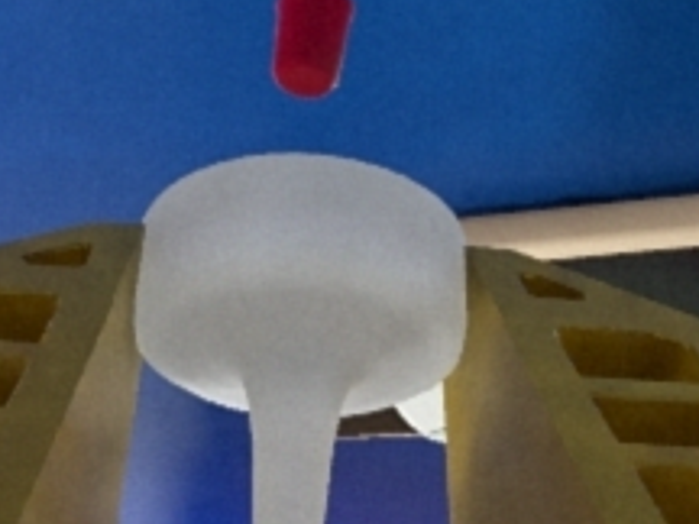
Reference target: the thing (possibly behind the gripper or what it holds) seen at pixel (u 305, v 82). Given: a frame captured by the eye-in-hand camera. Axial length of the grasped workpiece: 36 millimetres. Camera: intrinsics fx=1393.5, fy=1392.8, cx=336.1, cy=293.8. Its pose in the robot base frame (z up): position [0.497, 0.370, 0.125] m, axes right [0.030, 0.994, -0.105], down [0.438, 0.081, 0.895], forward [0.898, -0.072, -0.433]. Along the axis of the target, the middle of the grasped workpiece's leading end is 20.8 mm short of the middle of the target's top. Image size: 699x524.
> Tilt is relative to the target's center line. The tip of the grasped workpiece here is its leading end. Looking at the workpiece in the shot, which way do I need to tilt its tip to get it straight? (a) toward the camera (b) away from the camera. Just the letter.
a
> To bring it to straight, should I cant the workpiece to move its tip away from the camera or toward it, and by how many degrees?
Tip toward the camera, 5°
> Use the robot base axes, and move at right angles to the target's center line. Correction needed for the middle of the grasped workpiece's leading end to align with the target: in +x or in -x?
+x
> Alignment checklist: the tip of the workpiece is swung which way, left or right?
left
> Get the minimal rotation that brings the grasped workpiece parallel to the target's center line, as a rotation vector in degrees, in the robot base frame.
[4, 5, 0]
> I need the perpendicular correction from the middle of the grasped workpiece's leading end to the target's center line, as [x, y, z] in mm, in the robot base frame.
[1.7, -2.4, 0.0]
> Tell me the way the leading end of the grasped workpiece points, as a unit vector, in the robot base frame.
[0.08, -0.07, -0.99]
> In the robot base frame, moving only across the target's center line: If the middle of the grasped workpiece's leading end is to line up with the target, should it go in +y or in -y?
-y
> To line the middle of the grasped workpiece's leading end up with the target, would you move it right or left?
left
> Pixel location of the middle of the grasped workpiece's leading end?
(303, 249)
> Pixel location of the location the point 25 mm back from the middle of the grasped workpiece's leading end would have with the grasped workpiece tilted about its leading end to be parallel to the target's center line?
(272, 490)
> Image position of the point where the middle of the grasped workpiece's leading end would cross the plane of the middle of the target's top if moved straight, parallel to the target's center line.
(326, 74)
